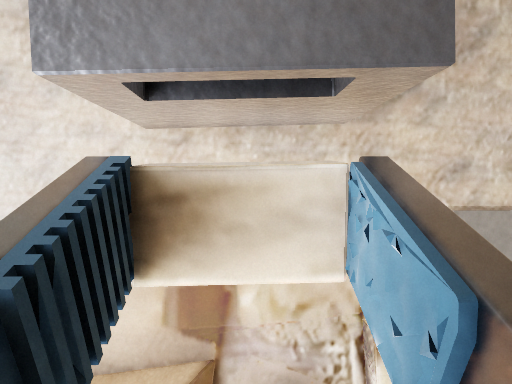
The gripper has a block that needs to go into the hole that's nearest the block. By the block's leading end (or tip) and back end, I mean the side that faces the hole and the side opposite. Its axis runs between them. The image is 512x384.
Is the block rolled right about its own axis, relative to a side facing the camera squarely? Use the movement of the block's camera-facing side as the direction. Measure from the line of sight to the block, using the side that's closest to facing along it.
no
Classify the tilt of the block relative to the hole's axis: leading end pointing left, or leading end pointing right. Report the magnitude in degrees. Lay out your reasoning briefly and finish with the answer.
Leading end at (239, 162)
20 mm back along its center line: (241, 253)
If it were straight, that would be at (241, 255)
The difference has a component of 0.5 px left
At about 4.6 px/mm, that's 0.5 / 4.6 = 0.1 mm
Its back end leans asin(0.1 / 20) = 0° that way
So: 0°
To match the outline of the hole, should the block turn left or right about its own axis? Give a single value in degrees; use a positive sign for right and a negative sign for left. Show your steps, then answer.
Across its leading end, its midline runs from (136, 164) to (341, 160)
Matched to the hole, that would run from (135, 164) to (340, 160)
So it's rolled about 2° left
So: 2
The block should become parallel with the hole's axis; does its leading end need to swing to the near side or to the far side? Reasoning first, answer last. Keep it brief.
If it were straight, the block would be seen about 88° from end-on
It's seen about 92° from end-on
Its back end leans 92 - 88 = 4° to the far side, so its leading end points to the near side
So: far side
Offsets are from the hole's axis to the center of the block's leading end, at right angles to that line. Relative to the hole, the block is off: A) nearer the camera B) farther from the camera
A
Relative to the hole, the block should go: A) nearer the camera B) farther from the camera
B
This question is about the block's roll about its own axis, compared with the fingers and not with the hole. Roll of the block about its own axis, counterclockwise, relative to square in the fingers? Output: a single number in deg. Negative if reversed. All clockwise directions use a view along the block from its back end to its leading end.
1
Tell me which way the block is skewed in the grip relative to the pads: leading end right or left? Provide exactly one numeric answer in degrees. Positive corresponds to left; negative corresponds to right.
1
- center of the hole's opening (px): (240, 90)
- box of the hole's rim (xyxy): [119, 77, 357, 101]
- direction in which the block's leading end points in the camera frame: [-0.02, -0.99, -0.12]
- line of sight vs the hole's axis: 77°
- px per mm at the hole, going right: 4.6
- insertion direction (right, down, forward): [-0.03, -1.00, -0.04]
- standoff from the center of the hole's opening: 16.0 mm
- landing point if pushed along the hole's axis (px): (236, 86)
